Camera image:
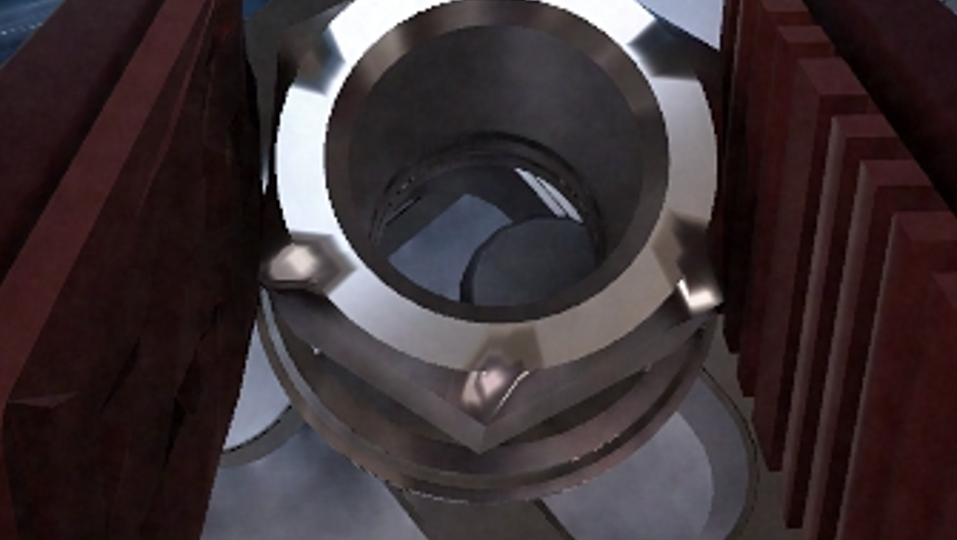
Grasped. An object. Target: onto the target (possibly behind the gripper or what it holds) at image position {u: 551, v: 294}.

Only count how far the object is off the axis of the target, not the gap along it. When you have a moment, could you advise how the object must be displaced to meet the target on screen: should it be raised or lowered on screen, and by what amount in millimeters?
Raised, 1 mm
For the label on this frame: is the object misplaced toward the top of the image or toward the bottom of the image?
Bottom
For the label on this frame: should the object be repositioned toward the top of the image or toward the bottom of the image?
Top
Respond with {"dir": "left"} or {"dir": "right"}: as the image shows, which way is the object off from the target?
{"dir": "left"}
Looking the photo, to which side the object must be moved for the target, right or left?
Right
